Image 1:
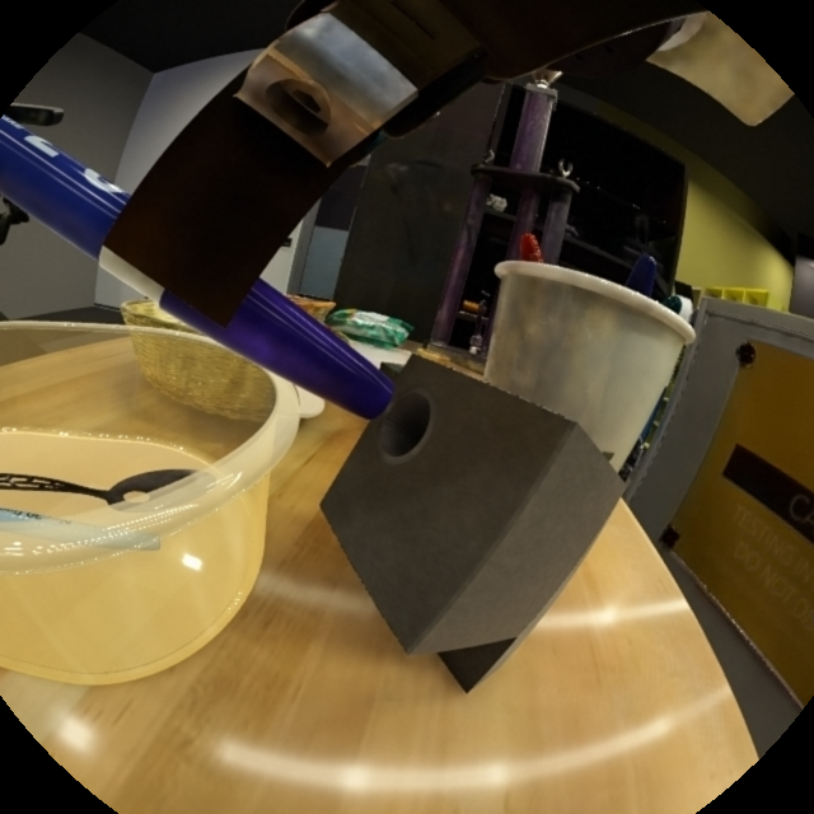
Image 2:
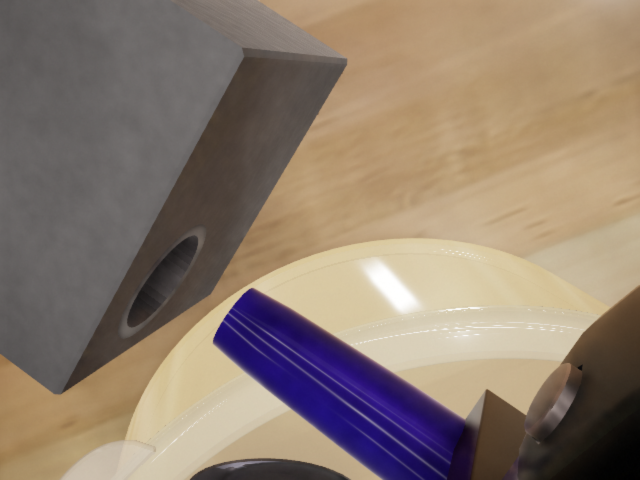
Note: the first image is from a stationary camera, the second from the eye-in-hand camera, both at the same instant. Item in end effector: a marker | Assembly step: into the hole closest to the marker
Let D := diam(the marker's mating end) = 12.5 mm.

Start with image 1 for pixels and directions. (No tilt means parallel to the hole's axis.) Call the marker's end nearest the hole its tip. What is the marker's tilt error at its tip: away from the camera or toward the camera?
The tip is off by 2° away from the camera.
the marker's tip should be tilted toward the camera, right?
yes
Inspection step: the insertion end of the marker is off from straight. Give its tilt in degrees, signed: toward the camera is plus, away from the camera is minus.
-2°
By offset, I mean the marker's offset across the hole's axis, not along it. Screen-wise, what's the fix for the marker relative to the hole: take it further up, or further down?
Take it further down on the screen.
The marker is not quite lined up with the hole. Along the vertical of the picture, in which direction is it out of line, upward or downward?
Upward
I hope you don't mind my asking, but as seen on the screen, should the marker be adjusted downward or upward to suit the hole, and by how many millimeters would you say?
Downward, 2 mm
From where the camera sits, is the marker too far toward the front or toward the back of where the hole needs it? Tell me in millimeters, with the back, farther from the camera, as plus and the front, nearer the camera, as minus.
-3 mm
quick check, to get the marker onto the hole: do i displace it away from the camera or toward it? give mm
away from the camera, 3 mm
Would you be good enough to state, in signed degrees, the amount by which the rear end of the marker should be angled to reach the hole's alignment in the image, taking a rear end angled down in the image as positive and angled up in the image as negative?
+2°
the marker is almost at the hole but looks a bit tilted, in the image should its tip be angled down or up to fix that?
its tip should be angled up.
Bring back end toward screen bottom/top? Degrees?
Toward screen bottom, 2°
